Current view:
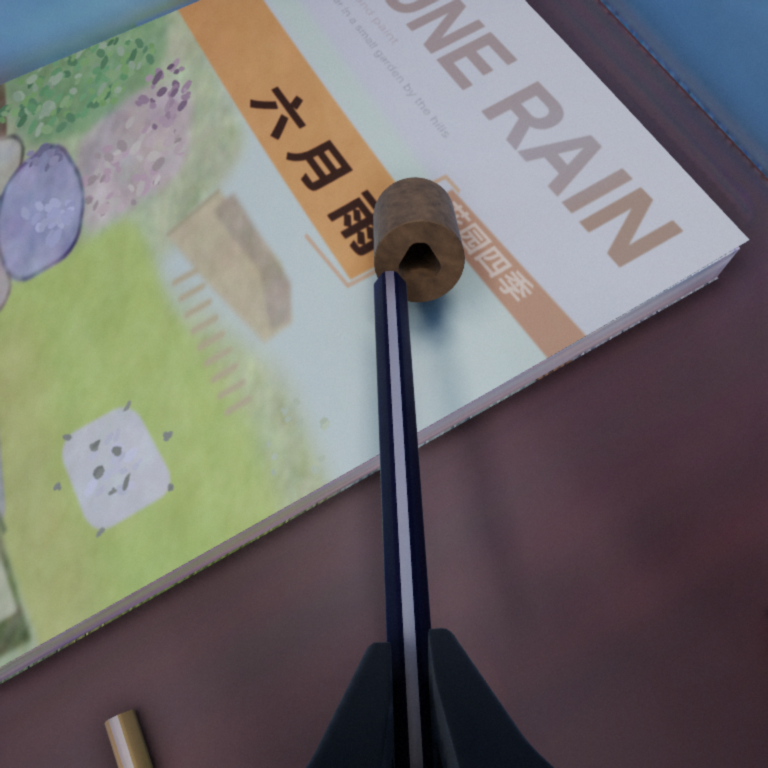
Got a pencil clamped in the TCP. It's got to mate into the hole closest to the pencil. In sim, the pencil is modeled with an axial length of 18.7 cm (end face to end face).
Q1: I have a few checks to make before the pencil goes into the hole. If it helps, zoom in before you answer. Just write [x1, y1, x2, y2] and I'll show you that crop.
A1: [260, 200, 480, 420]
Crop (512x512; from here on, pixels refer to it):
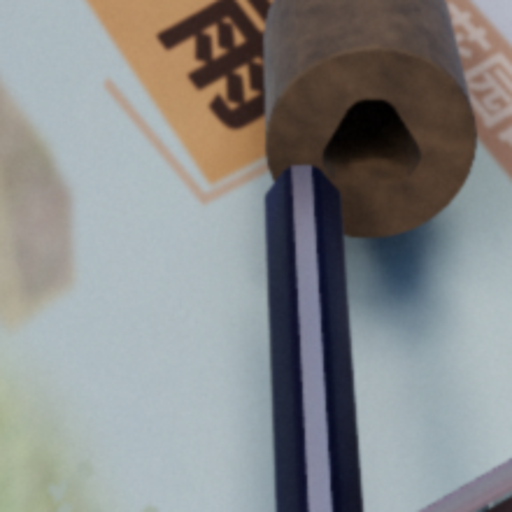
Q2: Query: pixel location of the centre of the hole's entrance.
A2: (371, 147)
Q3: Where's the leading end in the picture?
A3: (302, 192)
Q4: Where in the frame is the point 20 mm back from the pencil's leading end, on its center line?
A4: (311, 363)
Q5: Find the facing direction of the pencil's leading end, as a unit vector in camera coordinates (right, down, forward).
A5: [-0.04, -0.82, 0.57]
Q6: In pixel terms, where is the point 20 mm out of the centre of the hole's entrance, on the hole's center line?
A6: (384, 251)
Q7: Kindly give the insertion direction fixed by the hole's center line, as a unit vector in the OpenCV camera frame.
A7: [-0.02, -0.59, 0.81]
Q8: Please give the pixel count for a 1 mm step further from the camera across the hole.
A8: 9.3
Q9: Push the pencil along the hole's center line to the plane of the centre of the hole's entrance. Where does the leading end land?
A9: (300, 151)
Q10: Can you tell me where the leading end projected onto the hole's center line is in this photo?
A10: (376, 187)
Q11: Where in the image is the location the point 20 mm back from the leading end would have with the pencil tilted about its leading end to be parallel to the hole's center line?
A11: (308, 306)
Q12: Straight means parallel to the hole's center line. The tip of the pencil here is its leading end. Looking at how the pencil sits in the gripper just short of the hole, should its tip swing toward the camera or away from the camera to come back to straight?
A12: Its tip should swing 19° away from the camera.
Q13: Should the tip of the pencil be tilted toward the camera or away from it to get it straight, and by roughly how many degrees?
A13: Away from the camera, 19°
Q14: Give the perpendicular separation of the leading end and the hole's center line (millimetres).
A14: 6.9 mm
